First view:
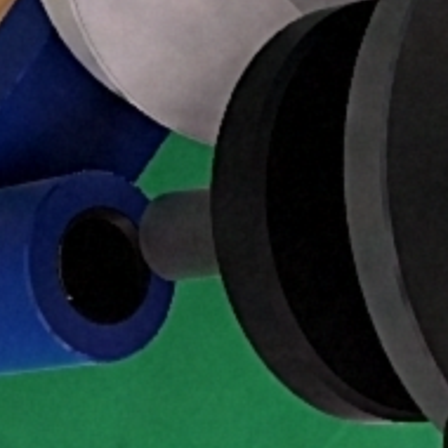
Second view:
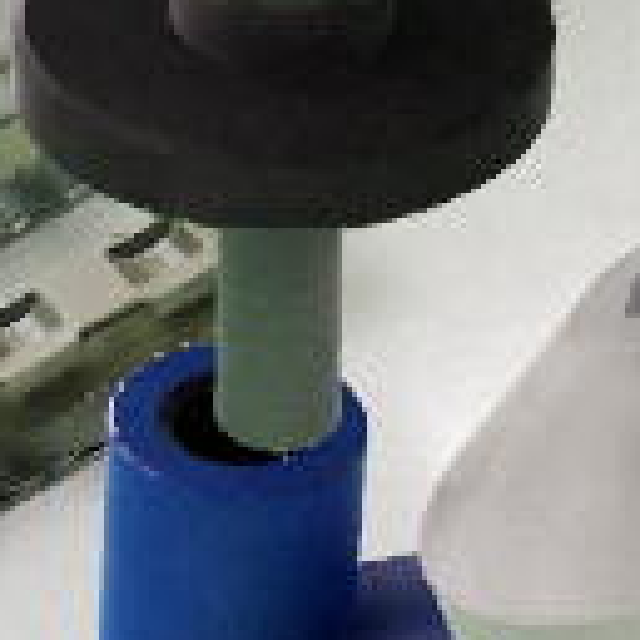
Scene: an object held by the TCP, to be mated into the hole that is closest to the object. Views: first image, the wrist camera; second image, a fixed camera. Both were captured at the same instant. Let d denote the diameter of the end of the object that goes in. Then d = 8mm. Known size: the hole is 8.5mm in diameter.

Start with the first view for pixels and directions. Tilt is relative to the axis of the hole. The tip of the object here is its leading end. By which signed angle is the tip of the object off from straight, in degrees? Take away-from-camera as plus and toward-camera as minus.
+2°
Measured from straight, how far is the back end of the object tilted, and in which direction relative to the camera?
2°, toward the camera
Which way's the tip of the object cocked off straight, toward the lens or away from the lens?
Away
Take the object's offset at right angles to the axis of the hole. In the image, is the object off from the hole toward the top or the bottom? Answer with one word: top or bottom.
top
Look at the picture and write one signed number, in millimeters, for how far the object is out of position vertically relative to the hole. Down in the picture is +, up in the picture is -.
-1.7 mm
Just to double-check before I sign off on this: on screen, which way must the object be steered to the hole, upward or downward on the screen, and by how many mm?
Downward, 1.7 mm
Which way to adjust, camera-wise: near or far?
Near.
